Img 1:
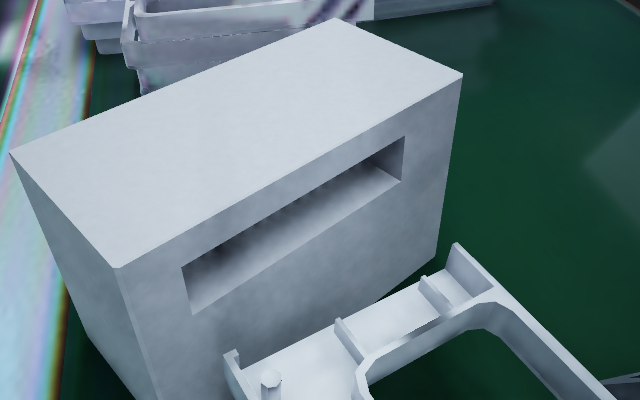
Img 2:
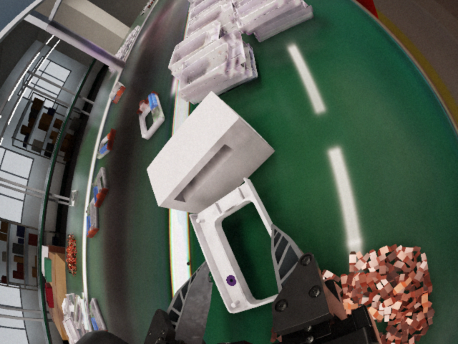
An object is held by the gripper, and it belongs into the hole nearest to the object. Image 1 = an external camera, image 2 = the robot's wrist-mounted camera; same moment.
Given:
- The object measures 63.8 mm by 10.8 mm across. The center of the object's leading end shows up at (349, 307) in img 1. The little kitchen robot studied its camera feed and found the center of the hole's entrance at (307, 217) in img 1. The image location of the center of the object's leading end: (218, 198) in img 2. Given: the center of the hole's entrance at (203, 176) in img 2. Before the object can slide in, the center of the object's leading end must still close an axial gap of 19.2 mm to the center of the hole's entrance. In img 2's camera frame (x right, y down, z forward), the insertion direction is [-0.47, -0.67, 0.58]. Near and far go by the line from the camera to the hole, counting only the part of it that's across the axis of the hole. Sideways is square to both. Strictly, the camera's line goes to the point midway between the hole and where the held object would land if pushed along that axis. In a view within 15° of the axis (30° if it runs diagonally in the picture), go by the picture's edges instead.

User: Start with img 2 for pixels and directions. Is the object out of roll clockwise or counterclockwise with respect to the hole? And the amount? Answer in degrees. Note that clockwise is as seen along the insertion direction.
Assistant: 1° clockwise

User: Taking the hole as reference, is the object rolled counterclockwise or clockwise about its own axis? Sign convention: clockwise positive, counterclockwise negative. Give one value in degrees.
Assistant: 1

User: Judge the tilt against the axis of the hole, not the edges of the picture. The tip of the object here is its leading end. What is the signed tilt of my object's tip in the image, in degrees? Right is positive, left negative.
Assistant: 7°

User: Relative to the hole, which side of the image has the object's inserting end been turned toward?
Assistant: Right

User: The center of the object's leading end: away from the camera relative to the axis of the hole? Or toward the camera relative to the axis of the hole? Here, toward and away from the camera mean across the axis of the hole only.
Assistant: Away

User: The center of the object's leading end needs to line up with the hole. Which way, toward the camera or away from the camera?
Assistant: Toward

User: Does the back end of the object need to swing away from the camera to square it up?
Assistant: No

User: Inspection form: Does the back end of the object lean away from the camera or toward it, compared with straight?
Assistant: The back end leans 9° away from the camera.
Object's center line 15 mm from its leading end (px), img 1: (387, 356)
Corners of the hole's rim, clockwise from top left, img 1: (181, 267), (405, 135), (400, 181), (192, 315)
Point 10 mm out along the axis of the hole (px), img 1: (336, 239)
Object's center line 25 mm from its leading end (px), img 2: (229, 224)
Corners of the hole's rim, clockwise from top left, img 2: (224, 143), (235, 150), (185, 202), (173, 199)
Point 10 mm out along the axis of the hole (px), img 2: (208, 184)
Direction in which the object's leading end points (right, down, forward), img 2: [-0.39, -0.81, 0.45]
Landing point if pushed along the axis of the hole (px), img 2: (209, 183)
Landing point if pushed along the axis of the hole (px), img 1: (295, 263)

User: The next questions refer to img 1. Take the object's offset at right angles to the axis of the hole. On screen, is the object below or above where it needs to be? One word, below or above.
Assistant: below
